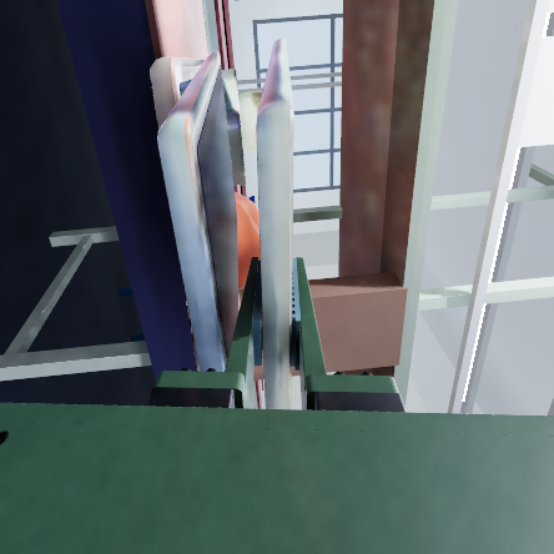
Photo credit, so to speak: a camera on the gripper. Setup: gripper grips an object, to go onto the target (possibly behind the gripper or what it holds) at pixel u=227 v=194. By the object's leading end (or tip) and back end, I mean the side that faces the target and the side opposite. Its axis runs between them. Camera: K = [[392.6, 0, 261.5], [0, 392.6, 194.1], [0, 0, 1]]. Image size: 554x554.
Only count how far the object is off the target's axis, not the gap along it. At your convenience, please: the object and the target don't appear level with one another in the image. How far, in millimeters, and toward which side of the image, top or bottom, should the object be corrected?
Toward the bottom, 2 mm

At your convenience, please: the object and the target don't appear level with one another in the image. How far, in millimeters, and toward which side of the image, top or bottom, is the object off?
Toward the top, 2 mm

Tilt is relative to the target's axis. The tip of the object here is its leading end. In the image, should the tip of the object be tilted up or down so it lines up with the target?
down

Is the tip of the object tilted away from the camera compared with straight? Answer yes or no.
yes

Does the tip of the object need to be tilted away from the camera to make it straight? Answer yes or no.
no

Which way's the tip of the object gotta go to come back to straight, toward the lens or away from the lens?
Toward
